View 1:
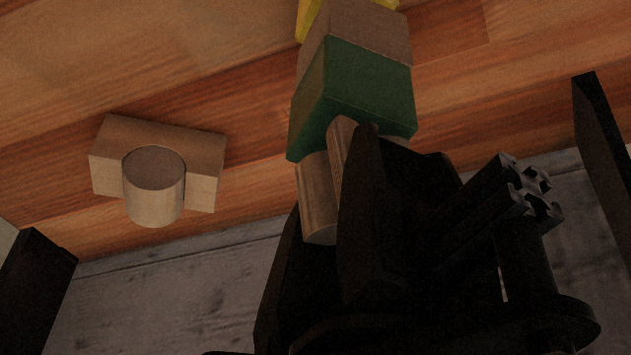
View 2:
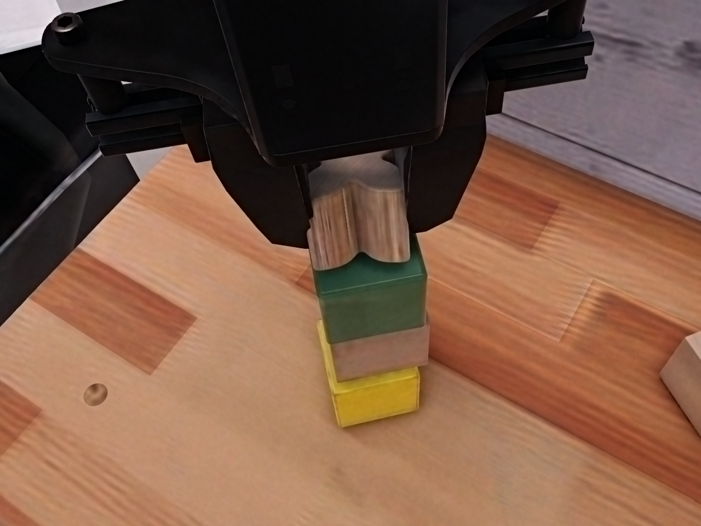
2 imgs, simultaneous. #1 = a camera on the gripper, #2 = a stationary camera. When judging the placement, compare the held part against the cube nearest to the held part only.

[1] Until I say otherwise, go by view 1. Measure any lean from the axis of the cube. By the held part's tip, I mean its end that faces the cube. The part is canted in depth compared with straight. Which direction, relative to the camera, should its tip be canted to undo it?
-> Away from the camera
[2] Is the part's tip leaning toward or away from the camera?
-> It's leaning toward the camera.
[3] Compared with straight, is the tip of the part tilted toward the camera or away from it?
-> The tip is tilted 4.4° toward the camera.
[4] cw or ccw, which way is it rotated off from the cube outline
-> cw
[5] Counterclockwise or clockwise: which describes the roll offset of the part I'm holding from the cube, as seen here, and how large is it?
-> Clockwise, 6.8°.
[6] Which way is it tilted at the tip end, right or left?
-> left
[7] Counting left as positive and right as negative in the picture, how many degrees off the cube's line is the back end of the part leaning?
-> -8.8°
